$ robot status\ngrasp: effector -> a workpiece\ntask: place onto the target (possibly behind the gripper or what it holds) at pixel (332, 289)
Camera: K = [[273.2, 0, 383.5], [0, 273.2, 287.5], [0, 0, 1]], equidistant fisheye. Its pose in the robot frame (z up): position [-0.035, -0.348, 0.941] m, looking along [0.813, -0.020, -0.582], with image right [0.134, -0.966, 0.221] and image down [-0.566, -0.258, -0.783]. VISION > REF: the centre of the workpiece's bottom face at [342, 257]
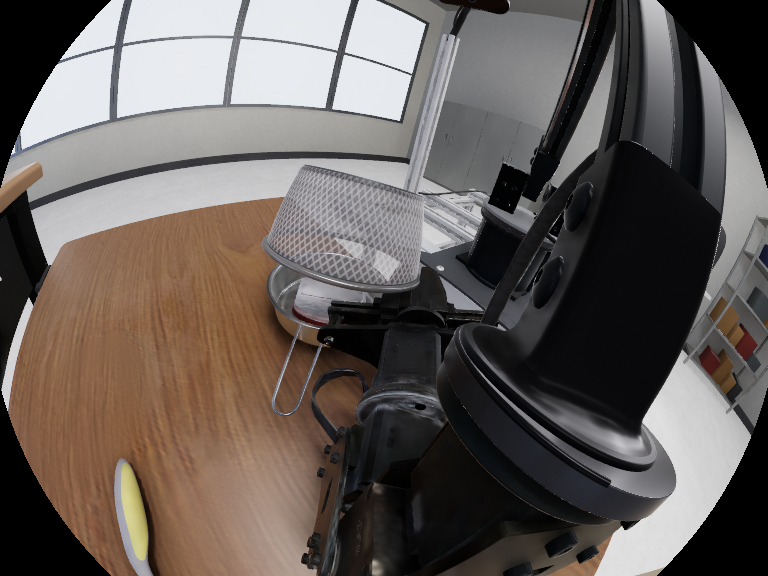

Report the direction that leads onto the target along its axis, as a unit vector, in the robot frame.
[0.00, 0.00, -1.00]

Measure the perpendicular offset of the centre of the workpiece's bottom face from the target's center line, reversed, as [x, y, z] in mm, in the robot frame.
[3.6, 4.7, 0.0]

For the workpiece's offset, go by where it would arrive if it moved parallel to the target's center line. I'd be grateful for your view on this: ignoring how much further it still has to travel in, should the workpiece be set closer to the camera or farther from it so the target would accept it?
farther

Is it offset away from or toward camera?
Toward

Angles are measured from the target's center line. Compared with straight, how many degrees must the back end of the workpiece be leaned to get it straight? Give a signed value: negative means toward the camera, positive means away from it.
-15°

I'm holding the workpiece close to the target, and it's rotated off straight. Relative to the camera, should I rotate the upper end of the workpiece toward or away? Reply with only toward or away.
toward

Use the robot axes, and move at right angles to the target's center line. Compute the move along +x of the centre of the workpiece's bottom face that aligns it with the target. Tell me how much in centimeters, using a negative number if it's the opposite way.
0.4

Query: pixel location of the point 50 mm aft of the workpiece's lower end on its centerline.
[362, 187]

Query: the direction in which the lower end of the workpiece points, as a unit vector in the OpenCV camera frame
[-0.28, 0.90, 0.34]

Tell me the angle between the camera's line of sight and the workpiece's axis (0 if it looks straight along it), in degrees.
74°

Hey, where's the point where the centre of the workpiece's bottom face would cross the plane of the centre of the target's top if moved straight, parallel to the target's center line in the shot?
[337, 293]
